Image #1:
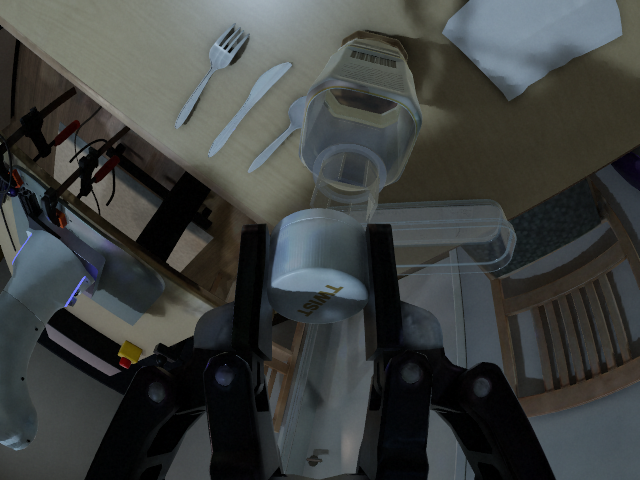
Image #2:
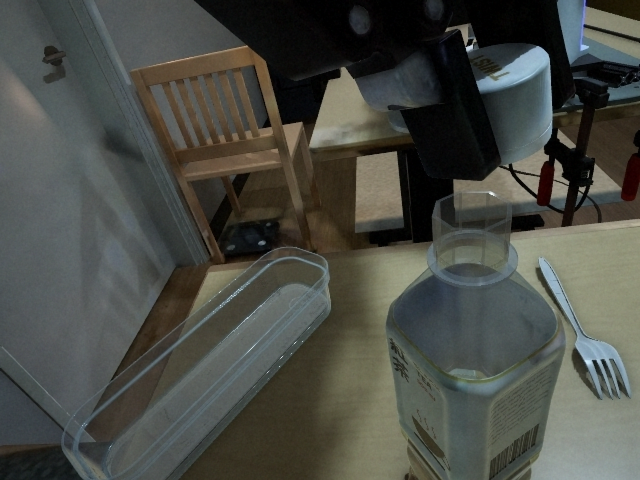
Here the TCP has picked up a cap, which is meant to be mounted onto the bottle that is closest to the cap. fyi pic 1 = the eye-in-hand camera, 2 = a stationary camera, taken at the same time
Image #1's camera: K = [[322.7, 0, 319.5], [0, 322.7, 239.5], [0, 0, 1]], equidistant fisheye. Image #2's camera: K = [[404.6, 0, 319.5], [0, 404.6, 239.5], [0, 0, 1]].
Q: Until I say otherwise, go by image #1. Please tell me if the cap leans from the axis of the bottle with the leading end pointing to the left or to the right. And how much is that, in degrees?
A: 10° left

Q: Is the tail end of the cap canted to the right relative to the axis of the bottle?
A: Yes

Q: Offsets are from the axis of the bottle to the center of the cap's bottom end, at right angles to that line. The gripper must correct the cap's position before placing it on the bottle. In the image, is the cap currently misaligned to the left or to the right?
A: To the left

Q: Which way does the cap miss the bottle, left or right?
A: left

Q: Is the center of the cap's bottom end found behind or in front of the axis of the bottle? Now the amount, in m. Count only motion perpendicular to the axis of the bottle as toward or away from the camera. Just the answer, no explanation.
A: 0.003 m in front

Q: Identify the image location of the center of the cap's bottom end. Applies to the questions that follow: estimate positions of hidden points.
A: (318, 244)

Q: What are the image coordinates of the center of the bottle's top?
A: (342, 205)

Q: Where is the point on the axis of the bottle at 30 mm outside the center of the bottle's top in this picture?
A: (330, 265)

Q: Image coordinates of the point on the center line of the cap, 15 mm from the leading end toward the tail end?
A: (317, 282)

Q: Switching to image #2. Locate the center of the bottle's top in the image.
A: (471, 209)

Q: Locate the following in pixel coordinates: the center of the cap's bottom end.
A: (492, 135)

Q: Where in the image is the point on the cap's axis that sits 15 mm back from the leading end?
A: (489, 89)

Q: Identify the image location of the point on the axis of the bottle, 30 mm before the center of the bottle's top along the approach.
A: (472, 124)

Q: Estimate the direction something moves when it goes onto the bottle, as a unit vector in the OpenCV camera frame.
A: [0.20, 0.80, 0.57]

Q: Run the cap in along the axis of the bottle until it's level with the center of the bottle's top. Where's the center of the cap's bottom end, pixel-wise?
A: (489, 205)

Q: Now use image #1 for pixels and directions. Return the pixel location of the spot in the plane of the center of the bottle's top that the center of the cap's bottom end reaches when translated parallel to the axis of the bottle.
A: (330, 196)

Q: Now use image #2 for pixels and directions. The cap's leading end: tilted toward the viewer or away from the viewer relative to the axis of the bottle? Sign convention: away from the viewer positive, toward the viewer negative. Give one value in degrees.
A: 8

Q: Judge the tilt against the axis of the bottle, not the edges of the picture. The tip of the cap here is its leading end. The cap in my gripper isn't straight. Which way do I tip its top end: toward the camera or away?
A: Away from the camera.
